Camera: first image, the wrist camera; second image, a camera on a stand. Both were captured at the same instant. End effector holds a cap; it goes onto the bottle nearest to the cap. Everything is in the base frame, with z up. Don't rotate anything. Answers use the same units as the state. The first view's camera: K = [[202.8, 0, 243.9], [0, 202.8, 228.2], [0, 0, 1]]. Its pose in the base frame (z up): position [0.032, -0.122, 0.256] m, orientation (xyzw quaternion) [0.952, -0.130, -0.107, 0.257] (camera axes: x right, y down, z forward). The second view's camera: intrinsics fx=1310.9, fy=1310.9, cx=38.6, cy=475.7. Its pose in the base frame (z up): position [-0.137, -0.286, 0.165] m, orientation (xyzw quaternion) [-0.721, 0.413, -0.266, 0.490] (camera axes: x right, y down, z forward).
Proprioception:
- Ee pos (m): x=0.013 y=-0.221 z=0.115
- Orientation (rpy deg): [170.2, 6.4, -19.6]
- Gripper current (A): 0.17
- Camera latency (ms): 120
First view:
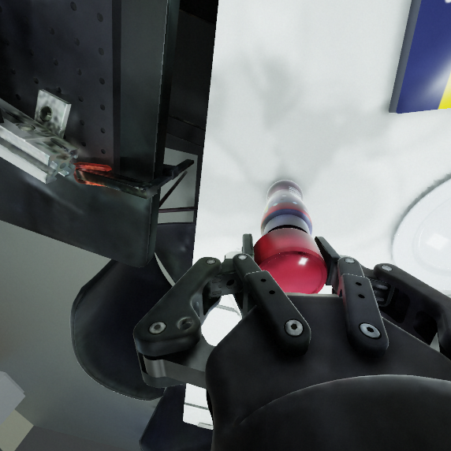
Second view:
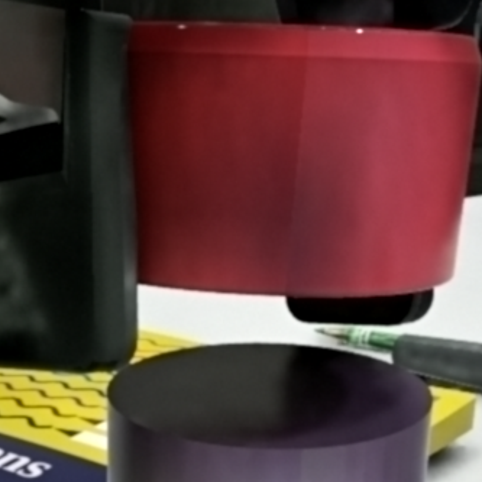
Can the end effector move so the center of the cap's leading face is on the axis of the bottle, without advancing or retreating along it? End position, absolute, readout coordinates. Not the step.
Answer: x=0.015 y=-0.224 z=0.115
